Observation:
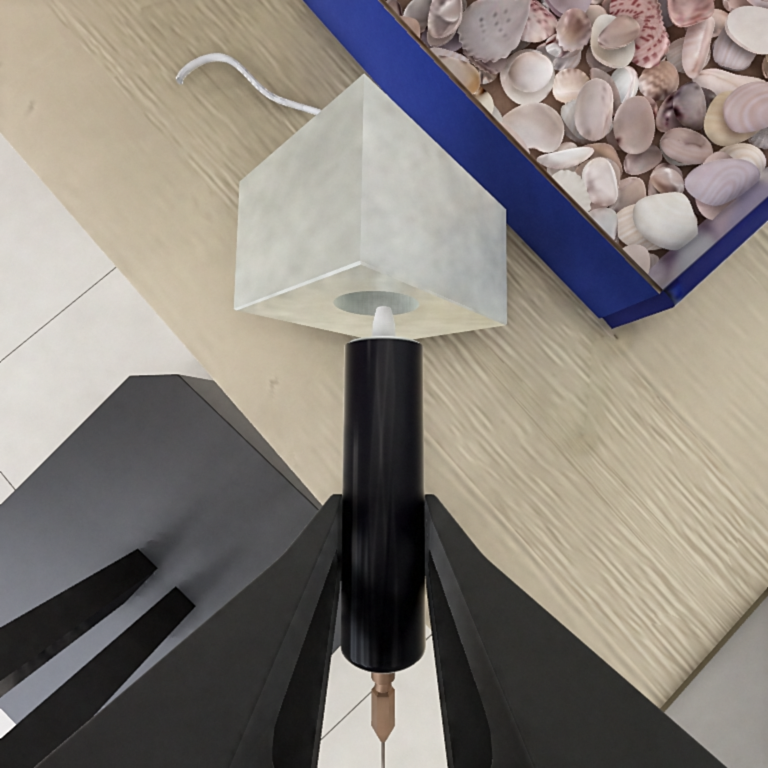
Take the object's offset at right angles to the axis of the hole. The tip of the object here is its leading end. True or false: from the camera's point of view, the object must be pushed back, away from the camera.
True

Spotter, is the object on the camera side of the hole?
Yes

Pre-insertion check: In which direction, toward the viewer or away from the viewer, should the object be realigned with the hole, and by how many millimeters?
Away from the viewer, 1.9 mm

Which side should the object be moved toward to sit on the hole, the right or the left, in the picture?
left

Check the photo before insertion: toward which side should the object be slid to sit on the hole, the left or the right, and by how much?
The left, 2.3 mm
